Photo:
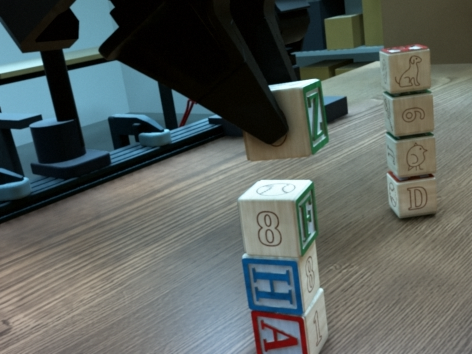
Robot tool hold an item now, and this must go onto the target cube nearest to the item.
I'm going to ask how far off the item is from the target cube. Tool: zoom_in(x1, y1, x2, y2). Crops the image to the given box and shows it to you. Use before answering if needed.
zoom_in(200, 90, 390, 280)
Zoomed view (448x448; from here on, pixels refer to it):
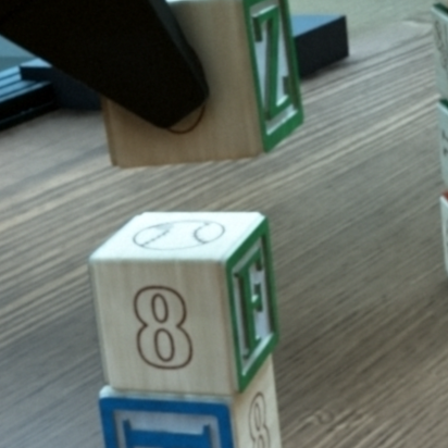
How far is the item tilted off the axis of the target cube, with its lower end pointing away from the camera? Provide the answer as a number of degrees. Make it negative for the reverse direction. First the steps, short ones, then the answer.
If it were straight, the item would be seen about 75° from end-on
It's seen about 79° from end-on
Its top leans 79 - 75 = 4° away from the camera, so its lower end points toward the camera
=> -4
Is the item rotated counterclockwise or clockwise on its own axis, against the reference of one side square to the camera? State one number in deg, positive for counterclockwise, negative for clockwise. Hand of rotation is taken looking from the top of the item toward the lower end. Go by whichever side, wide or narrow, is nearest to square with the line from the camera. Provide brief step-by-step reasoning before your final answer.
Across its lower end, its midline runs from [139, 153] to [286, 140]
Square to the camera, that would run from [134, 158] to [288, 134]
So it's rolled about 19° clockwise
=> -19
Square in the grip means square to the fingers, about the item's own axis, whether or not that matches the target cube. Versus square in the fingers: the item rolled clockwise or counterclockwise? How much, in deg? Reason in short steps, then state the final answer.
Across its lower end, its midline runs from [139, 153] to [286, 140]
Square in the fingers, that would run from [138, 153] to [286, 139]
So it's rolled about 1° clockwise
=> 1° clockwise
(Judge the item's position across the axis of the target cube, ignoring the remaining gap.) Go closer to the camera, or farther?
Farther.
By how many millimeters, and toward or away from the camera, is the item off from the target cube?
16.6 mm toward the camera.
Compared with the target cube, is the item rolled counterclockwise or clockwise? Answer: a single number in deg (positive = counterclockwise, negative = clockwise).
2
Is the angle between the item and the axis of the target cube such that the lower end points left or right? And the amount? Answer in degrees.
2° right
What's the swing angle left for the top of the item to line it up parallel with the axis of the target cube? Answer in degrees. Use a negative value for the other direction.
-2
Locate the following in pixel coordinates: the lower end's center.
[211, 146]
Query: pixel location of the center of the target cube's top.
[178, 233]
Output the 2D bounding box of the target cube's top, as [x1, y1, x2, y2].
[84, 209, 268, 259]
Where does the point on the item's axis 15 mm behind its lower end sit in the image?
[199, 69]
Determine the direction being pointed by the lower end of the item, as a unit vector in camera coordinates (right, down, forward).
[0.17, 0.96, 0.21]
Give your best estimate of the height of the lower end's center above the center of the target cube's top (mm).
22.0
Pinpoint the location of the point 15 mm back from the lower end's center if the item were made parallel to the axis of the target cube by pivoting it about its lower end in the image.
[201, 69]
